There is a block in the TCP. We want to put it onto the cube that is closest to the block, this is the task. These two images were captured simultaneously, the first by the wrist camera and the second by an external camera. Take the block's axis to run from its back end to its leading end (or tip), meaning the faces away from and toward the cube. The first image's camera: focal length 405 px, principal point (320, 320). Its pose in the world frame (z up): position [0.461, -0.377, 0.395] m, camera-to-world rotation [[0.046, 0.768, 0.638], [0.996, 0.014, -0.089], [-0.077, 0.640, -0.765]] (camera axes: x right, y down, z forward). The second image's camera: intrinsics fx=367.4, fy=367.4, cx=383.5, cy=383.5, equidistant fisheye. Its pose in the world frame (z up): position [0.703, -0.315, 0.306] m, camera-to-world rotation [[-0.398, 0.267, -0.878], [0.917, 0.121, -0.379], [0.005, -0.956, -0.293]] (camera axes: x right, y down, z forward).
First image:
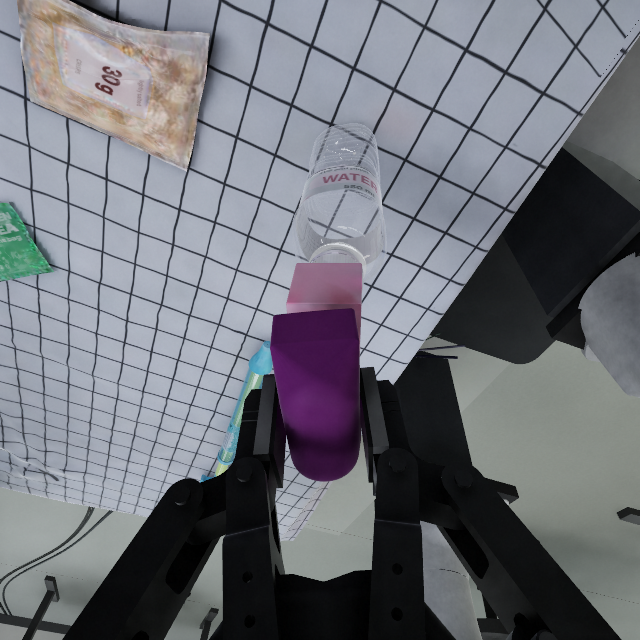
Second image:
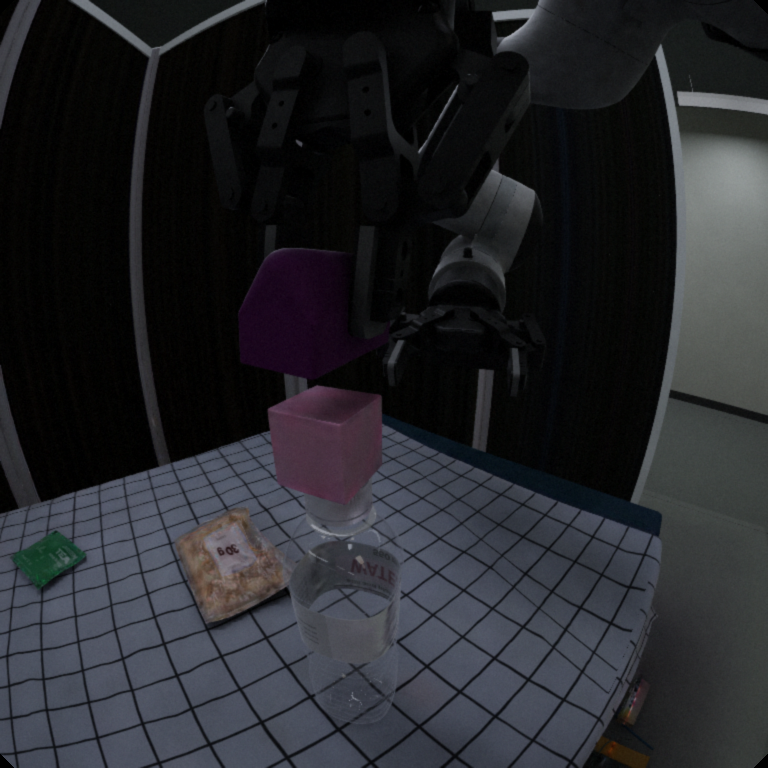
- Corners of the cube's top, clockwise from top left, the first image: (284, 303), (362, 304), (360, 362), (291, 360)
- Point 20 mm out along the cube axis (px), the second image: (324, 352)
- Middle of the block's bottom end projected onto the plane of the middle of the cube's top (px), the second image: (324, 401)
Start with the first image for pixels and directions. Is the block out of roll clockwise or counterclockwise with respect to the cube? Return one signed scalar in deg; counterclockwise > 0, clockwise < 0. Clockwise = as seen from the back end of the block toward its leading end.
2
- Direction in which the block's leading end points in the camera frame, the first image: [-0.02, -0.65, 0.76]
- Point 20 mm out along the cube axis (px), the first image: (321, 365)
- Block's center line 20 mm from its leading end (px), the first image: (320, 405)
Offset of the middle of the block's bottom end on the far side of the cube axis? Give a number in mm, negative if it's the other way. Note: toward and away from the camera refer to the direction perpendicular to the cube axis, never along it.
0.3
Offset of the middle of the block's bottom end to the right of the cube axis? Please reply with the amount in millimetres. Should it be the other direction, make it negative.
-0.6
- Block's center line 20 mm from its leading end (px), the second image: (325, 299)
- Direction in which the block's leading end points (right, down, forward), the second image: [-0.09, 0.94, 0.34]
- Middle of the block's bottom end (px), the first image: (319, 366)
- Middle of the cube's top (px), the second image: (326, 401)
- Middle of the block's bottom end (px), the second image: (322, 350)
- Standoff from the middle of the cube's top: 20.6 mm
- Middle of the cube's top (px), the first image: (324, 334)
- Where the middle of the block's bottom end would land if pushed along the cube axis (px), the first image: (323, 334)
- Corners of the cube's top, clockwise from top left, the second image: (265, 408), (315, 384), (383, 393), (341, 424)
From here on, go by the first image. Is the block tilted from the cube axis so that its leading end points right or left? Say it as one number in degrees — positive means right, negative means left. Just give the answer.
-6
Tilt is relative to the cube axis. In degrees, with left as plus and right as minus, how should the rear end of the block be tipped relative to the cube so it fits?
+6°
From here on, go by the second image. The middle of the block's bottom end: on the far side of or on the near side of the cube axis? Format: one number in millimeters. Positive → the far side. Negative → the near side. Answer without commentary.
0.2
